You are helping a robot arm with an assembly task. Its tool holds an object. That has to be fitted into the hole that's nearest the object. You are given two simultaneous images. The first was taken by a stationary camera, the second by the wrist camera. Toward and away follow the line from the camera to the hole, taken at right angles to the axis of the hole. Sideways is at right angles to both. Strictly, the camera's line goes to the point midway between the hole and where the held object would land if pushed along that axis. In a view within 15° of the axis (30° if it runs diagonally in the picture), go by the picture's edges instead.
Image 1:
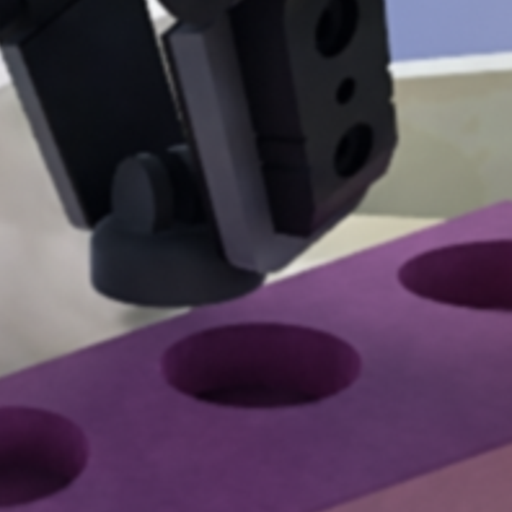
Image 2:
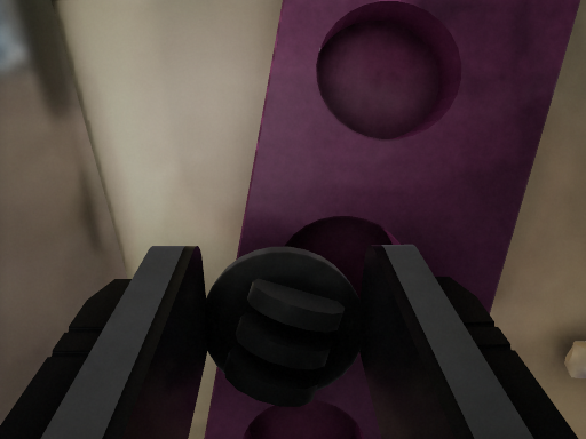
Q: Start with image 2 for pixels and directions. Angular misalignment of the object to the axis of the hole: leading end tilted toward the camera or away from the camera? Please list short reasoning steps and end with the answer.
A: If it were straight, the object would be seen about 22° from end-on
It's seen about 17° from end-on
Its rear end leans 22 - 17 = 5° toward the camera, so its leading end points away from the camera
So: Away
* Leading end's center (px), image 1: (174, 279)
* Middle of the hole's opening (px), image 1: (254, 362)
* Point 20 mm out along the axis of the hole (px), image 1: (257, 242)
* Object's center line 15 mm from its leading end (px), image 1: (178, 186)
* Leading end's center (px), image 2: (283, 311)
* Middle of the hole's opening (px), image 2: (343, 276)
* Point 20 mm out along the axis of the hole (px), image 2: (359, 311)
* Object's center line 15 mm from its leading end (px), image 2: (284, 340)
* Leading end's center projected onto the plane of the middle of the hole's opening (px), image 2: (283, 289)
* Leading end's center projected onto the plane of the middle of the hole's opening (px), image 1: (176, 347)
